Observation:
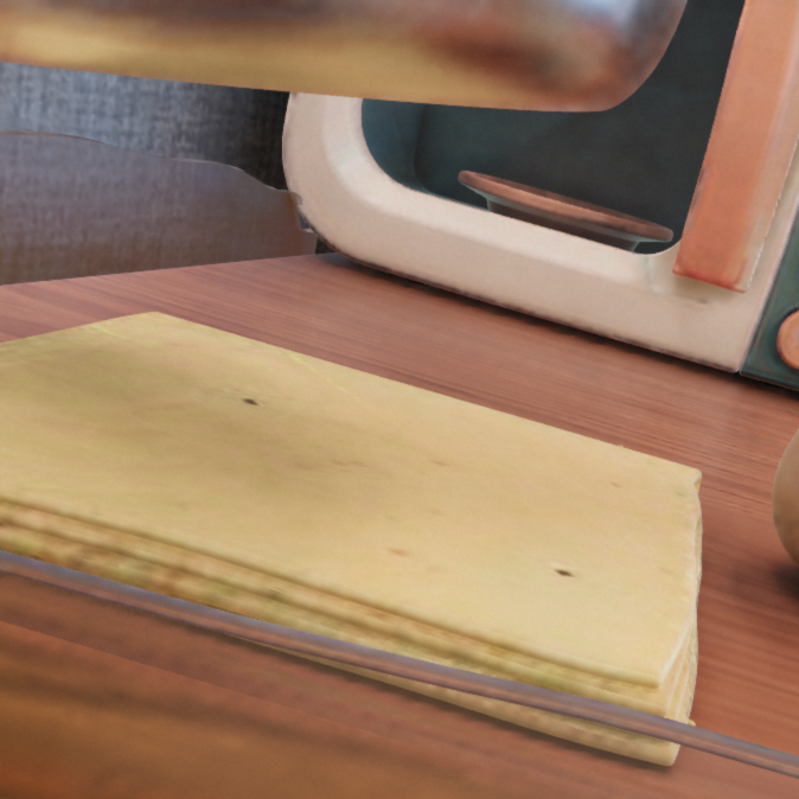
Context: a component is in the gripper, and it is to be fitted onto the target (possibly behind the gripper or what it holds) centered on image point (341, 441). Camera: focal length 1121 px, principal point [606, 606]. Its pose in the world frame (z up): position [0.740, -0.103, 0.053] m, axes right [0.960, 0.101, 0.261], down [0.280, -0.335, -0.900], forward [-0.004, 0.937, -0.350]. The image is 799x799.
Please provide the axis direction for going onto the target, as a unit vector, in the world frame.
[0.00, 0.00, -1.00]
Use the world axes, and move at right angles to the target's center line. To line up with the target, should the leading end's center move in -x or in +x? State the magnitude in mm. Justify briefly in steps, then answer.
Move right ≈ 15.7 mm, along [0.95, 0.32, 0.00]
Move away from the camera ≈ -3.5 mm, along [-0.32, 0.95, 0.00]
x: 15.7 × 0.95 + -3.5 × -0.32 = 16.0 mm
Answer: 16.0 mm +x
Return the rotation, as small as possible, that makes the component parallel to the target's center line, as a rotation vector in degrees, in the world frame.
[-5, 9, 0]
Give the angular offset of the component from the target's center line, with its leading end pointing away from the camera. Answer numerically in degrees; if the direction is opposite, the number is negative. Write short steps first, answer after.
If it were straight, the component would be seen about 90° from end-on
It's seen about 89° from end-on
Its back end leans 90 - 89 = 1° toward the camera, so its leading end points away from the camera
Answer: 1
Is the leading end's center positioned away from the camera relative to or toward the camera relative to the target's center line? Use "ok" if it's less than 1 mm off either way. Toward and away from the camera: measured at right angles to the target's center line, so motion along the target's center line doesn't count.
away
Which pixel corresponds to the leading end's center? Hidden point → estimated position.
[278, 87]
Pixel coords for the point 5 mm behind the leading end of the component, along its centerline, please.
[277, 43]
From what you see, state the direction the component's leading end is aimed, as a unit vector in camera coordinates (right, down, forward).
[-0.09, 0.90, 0.42]
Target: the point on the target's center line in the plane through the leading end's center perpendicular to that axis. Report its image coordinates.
[401, 122]
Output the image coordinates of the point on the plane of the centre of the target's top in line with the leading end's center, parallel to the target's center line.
[230, 412]
